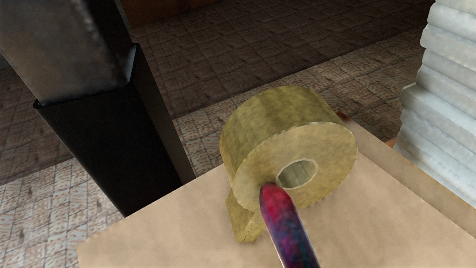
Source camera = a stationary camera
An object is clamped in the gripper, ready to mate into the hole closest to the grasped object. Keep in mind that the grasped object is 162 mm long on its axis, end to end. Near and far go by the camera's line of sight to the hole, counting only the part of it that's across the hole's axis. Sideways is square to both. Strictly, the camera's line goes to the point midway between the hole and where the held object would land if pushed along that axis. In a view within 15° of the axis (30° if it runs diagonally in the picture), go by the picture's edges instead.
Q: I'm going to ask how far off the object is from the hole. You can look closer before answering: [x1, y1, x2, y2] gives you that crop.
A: [160, 98, 330, 268]
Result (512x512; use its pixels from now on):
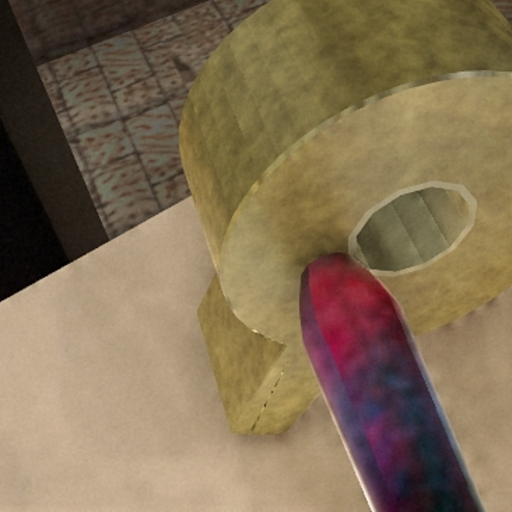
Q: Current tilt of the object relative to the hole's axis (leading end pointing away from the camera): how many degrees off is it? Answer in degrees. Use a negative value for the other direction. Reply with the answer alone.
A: -1
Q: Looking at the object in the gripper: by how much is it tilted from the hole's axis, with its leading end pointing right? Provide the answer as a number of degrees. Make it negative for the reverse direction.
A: +1
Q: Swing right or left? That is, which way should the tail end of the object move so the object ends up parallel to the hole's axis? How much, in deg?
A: right, 1°
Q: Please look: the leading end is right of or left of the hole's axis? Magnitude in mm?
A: left, 15 mm
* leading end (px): [328, 271]
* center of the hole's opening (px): [412, 231]
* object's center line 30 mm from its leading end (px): [399, 438]
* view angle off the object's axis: 56°
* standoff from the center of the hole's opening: 1 mm
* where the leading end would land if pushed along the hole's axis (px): [326, 266]
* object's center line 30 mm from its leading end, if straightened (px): [400, 436]
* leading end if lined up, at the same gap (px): [415, 235]
